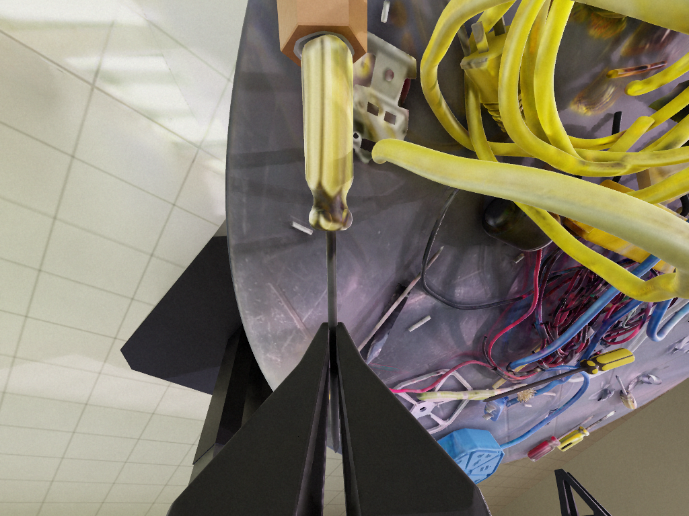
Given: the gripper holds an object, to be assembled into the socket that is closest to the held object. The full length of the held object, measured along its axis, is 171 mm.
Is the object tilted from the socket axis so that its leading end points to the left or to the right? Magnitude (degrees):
0.7 degrees right
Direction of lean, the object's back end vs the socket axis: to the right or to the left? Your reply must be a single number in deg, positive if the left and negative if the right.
0.7
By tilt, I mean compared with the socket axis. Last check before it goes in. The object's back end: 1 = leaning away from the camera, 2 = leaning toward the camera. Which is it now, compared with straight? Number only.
2
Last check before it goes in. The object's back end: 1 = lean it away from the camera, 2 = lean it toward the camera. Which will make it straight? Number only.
1
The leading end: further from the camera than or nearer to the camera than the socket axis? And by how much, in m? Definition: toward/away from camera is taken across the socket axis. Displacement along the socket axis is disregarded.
0.005 m nearer
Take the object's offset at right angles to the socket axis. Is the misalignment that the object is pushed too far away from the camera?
No
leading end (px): x=326, y=44
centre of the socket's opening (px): x=324, y=52
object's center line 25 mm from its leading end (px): x=328, y=121
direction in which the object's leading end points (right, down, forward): [-0.01, -0.98, -0.18]
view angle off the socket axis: 61.9 degrees
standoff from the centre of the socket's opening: 0.000 m
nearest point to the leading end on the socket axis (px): x=324, y=53
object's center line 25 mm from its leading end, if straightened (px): x=329, y=122
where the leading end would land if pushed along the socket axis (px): x=326, y=43
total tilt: 2.5 degrees
